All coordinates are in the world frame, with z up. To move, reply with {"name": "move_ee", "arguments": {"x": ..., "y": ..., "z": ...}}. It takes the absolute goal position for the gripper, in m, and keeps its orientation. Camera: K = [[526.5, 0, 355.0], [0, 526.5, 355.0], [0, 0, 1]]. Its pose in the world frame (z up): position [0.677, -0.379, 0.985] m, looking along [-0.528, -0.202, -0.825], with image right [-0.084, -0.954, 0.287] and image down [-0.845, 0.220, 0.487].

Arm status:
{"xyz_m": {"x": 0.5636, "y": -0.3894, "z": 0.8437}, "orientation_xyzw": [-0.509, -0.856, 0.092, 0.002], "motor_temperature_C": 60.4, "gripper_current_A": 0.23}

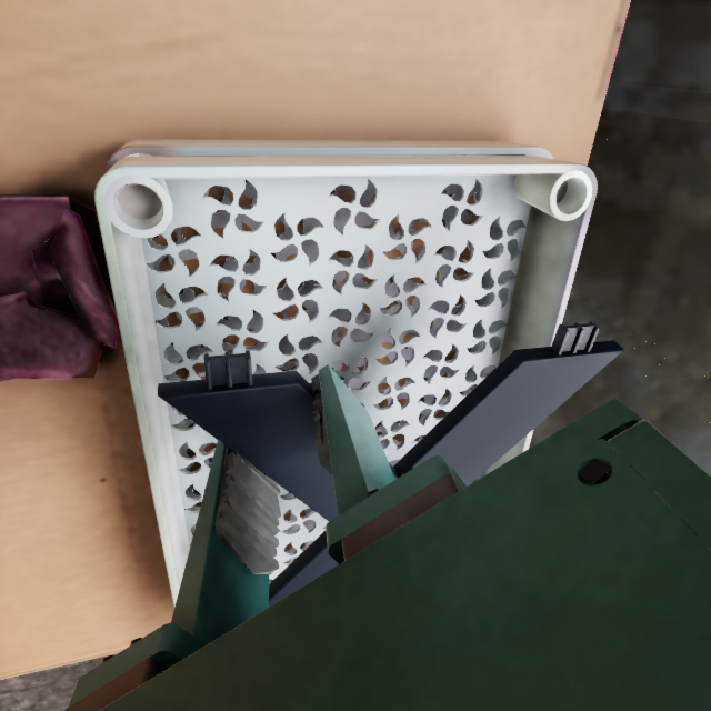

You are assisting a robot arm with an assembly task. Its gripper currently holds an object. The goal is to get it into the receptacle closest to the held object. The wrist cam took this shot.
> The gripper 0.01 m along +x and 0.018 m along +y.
{"name": "move_ee", "arguments": {"x": 0.5736, "y": -0.3714, "z": 0.8437}}

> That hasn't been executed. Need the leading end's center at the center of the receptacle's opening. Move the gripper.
{"name": "move_ee", "arguments": {"x": 0.5510, "y": -0.3847, "z": 0.8202}}
